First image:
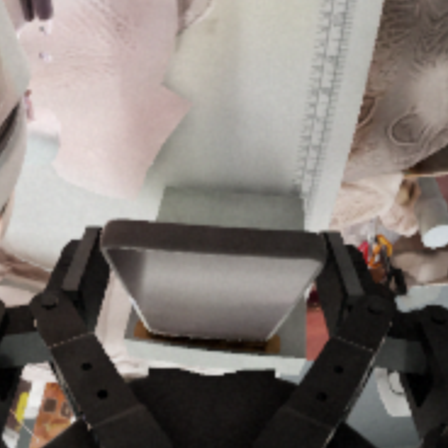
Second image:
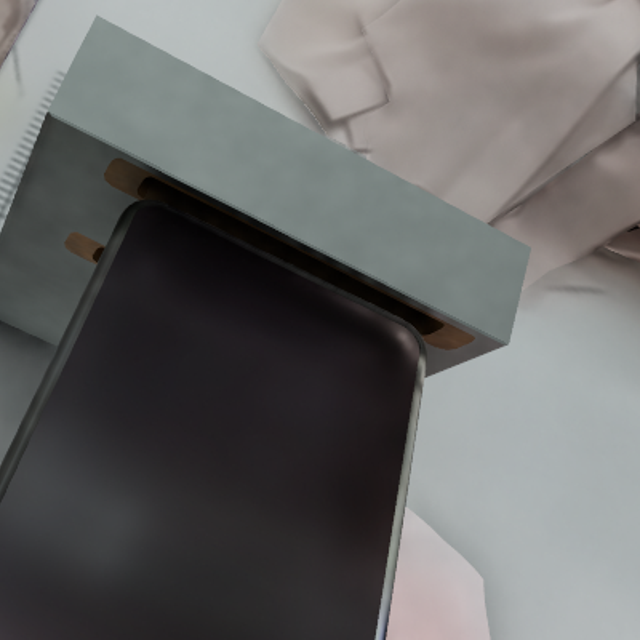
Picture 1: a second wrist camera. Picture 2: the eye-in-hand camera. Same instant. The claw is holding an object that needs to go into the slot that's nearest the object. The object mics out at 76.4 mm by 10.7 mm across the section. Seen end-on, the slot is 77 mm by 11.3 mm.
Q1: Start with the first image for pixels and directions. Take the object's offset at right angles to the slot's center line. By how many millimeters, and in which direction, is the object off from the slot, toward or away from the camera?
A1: 3.9 mm away from the camera

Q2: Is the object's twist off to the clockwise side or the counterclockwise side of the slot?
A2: counterclockwise

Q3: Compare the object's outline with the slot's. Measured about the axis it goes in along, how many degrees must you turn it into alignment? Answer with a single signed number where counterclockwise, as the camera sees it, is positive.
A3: -3.4 degrees

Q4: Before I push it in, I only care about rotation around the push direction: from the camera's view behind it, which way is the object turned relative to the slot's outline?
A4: Counterclockwise

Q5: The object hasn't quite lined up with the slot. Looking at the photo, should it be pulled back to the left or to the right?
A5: It should be pulled back to the left.

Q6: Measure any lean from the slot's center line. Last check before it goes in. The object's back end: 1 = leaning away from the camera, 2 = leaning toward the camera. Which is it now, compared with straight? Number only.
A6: 2

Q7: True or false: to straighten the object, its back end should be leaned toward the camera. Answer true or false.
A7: false

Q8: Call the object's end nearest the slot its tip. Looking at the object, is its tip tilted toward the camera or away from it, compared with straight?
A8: away
